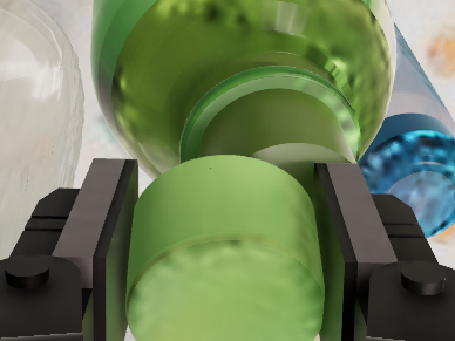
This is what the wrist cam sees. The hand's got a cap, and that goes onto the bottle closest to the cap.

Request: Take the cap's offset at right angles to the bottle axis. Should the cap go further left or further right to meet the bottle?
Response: right
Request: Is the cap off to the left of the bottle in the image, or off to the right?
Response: It's off to the left.
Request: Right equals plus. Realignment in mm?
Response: 10.6 mm
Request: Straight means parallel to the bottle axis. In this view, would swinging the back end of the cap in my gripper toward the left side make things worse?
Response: Yes
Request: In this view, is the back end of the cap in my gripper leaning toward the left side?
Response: Yes
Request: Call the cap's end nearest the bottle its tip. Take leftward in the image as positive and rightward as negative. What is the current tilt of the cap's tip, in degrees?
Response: -6°
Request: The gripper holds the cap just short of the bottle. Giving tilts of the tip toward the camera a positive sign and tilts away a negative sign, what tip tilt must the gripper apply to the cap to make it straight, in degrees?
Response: -4°
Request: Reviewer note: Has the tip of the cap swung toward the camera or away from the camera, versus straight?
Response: The tip has swung 4° toward the camera.
